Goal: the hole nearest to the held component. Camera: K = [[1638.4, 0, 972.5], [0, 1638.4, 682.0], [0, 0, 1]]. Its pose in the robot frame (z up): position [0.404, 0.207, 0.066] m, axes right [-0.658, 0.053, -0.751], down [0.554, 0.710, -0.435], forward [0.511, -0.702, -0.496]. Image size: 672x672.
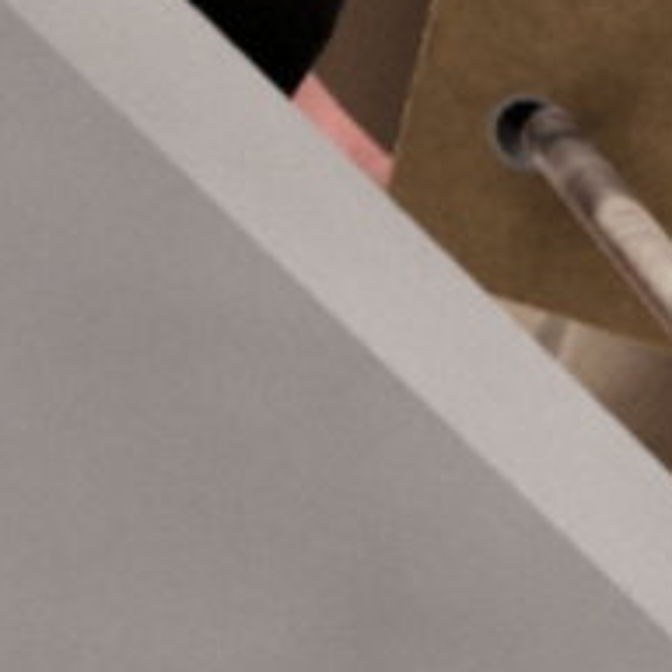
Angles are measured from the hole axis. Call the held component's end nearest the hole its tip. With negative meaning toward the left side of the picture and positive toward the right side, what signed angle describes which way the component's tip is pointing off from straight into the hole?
-25°
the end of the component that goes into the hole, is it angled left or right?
left
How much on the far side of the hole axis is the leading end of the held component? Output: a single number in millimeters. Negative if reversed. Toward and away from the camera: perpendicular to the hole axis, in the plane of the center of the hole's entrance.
-1
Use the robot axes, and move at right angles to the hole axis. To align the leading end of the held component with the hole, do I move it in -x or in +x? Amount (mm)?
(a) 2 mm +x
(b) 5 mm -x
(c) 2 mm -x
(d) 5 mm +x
a
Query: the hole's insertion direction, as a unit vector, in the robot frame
[0.17, -0.99, 0.00]
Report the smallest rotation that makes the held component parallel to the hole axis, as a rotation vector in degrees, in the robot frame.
[25, 4, -6]
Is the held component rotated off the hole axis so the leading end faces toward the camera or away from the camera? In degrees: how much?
toward, 5 degrees
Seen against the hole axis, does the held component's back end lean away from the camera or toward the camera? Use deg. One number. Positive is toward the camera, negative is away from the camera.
-5
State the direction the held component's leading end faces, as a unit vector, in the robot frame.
[0.25, -0.87, 0.43]
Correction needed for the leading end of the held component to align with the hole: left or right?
left
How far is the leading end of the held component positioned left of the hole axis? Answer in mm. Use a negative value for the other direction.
-2
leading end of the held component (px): (547, 133)
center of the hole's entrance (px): (529, 133)
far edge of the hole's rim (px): (525, 165)
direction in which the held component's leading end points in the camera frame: [-0.53, -0.66, 0.53]
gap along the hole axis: 3 mm
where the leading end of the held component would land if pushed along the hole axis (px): (548, 125)
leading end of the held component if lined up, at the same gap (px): (528, 141)
